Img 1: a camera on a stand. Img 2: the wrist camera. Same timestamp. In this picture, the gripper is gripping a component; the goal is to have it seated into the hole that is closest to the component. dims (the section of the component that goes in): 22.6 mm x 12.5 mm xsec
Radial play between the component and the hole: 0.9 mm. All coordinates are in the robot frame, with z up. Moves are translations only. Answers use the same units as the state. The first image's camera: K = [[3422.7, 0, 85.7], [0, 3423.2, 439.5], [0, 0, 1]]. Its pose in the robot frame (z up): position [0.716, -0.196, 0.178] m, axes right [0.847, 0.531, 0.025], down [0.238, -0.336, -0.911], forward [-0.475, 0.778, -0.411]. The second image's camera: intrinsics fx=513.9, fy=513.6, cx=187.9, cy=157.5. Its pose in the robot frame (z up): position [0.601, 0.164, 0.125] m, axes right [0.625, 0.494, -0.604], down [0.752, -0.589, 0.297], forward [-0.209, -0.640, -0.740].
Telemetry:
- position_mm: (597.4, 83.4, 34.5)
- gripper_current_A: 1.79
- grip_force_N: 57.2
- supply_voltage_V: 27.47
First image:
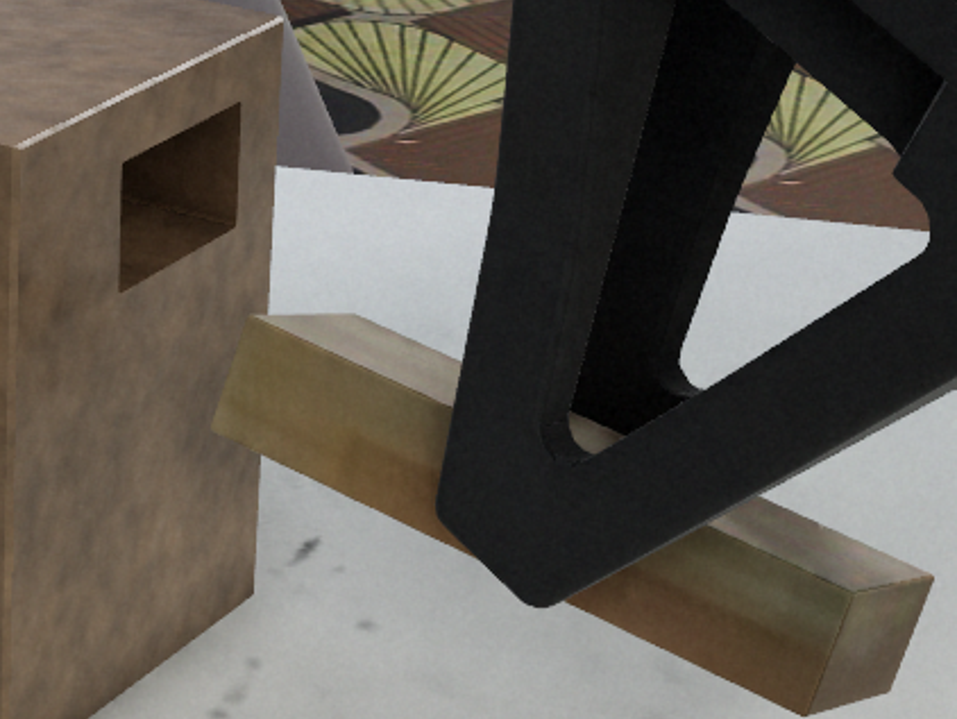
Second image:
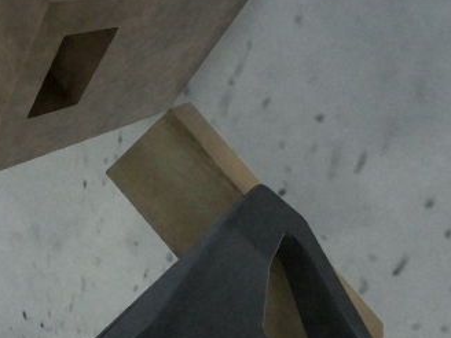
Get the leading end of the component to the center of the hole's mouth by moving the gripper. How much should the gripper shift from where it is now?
(-16.5, 6.7, 13.1)

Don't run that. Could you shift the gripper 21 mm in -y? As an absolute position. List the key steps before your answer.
Now at (597.4, 83.4, 34.5)
Move by (0.0, -21.0, 0.0)
x: 597.4 + 0.0 = 597.4
y: 83.4 - 21.0 = 62.4
z: 34.5 + 0.0 = 34.5
Final answer: (597.4, 62.4, 34.5)
